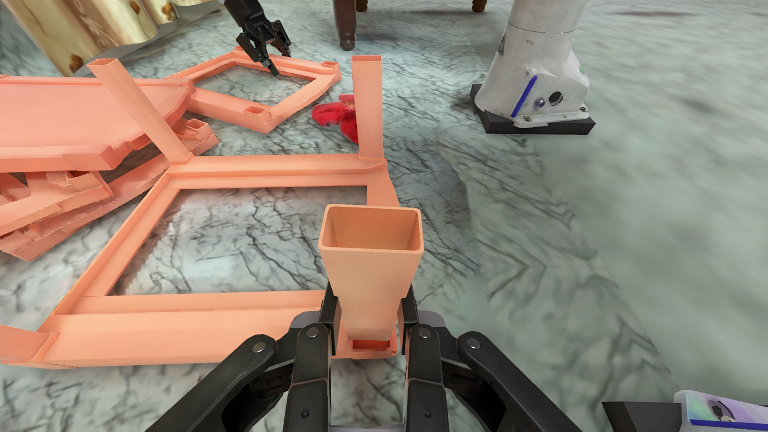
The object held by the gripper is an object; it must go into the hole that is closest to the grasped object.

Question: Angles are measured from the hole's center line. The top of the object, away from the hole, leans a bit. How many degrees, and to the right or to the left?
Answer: 3° to the right

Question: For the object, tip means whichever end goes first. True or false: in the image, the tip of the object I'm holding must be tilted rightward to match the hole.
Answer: True

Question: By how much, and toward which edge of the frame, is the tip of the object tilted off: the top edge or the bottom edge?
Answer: 2° toward the top edge

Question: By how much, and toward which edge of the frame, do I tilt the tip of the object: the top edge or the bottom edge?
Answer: 2° toward the bottom edge

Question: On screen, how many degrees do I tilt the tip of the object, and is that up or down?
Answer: 2°, down

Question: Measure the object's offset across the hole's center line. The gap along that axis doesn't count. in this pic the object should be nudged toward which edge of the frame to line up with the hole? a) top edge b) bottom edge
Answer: b

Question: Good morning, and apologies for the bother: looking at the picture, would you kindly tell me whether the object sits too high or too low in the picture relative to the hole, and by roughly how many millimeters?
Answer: Too high, by 4.9 mm

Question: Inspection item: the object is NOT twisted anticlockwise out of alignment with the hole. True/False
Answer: True

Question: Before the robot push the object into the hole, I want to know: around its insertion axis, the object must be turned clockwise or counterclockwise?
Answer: Counterclockwise

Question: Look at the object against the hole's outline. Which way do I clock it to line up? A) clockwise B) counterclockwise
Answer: B
